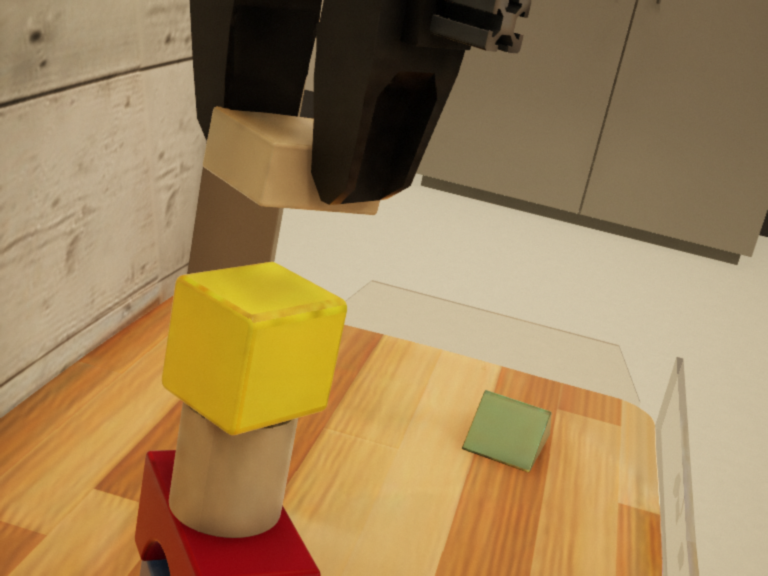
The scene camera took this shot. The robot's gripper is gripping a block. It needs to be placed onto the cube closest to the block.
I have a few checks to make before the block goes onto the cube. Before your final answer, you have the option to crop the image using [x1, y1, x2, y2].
[40, 10, 420, 390]
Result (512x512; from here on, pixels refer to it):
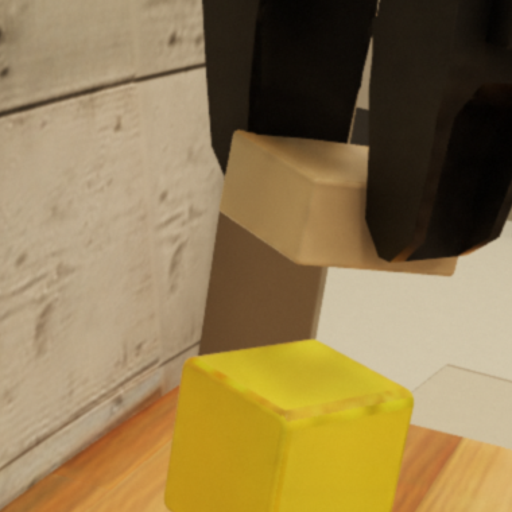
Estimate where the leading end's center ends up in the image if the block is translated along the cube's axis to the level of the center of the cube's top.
(311, 378)
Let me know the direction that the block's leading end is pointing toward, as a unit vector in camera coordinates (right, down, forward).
[-0.23, 0.93, 0.28]
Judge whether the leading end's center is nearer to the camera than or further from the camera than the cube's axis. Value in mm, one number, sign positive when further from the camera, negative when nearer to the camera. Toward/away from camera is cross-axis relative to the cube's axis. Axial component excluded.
-2.2
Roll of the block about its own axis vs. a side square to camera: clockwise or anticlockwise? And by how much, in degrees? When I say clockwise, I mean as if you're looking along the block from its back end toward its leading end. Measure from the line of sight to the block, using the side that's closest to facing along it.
Anticlockwise, 31.3°
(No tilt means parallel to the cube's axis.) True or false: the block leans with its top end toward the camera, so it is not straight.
False
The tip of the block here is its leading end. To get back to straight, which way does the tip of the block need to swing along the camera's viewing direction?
Away from the camera
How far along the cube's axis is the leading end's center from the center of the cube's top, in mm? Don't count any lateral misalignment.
24.0 mm
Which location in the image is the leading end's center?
(334, 244)
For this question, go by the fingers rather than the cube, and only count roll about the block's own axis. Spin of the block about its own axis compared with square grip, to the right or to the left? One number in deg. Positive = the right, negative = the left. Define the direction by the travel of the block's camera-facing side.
-10.6
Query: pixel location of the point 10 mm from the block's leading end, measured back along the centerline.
(347, 185)
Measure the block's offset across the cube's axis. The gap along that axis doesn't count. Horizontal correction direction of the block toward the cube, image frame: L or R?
L
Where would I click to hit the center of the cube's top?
(302, 371)
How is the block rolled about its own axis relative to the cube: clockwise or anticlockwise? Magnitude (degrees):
Clockwise, 12.6°
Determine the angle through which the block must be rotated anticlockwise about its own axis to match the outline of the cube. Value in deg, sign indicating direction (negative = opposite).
+12.6
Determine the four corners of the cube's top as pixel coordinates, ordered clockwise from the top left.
(184, 351), (316, 334), (418, 392), (286, 415)
